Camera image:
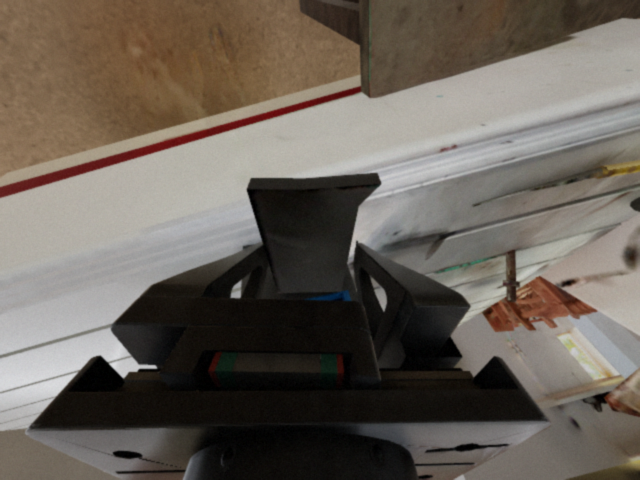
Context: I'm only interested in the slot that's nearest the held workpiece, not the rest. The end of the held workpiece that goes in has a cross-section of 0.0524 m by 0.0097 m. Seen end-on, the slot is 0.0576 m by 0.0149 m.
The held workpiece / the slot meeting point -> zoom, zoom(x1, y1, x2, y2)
zoom(240, 140, 440, 340)
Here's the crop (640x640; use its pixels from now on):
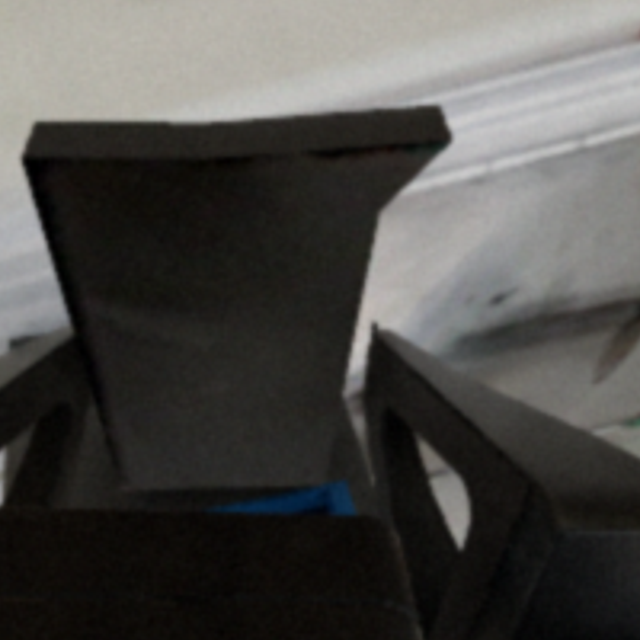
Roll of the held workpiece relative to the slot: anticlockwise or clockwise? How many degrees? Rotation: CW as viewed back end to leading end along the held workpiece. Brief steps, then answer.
Across its leading end, its midline runs from (123, 473) to (323, 467)
Matched to the slot, that would run from (123, 490) to (320, 451)
So it's rolled about 11° clockwise
Answer: Clockwise, 11 deg
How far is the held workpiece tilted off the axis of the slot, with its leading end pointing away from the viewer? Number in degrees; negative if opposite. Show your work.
Leading end at (223, 470)
50 mm back along its center line: (205, 346)
If it were straight, that would be at (205, 362)
The difference has a component of 15.6 px away from the viewer
At about 4.08 px/mm, that's 15.6 / 4.08 = 3.8 mm
Its back end leans asin(3.8 / 50) = 4° that way, so its leading end points toward the viewer
Answer: -4
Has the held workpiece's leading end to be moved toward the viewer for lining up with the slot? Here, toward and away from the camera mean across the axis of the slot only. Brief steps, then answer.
Leading end at (223, 470), slot at (228, 538)
Gap along the axis ≈ 7.8 mm
Pushed straight in, it lands at (225, 483)
Its miss has a component of 54.6 px away from the viewer
Scale that way ≈ 3.68 px/mm
Offset = 54.6 / 3.68 = 14.8 mm
Answer: Yes
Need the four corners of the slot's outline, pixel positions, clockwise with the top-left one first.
(112, 534), (329, 487), (345, 542), (117, 593)
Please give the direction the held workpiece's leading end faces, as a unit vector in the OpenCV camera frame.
[0.03, 0.67, 0.74]
